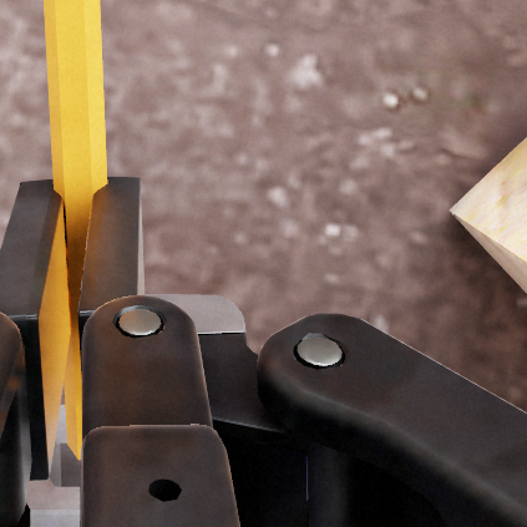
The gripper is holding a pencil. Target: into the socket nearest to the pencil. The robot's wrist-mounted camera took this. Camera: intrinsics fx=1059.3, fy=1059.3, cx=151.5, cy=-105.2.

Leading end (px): (92, 443)
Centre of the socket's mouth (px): (73, 464)
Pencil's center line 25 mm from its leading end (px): (85, 296)
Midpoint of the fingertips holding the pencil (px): (84, 242)
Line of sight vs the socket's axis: 48°
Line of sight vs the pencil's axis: 50°
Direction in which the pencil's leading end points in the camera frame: [0.03, 0.98, 0.21]
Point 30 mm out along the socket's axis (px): (68, 294)
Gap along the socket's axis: 5 mm
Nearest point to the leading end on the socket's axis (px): (72, 435)
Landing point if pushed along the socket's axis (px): (93, 472)

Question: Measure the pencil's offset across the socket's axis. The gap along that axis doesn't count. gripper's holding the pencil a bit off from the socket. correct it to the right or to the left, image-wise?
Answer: to the left

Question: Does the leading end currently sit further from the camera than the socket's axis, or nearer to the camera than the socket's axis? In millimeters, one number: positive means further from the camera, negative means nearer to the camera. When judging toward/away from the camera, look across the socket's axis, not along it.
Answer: -2

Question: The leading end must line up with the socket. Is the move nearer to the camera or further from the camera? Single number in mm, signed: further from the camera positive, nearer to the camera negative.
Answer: 2

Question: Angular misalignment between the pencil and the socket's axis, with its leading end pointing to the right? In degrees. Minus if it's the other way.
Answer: 1

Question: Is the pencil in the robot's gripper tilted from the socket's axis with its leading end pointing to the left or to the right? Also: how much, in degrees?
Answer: 1° right

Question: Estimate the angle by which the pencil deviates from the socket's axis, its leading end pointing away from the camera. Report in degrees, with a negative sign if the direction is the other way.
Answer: -2

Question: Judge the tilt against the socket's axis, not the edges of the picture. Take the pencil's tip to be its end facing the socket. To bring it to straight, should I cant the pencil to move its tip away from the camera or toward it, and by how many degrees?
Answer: Tip away from the camera, 2°
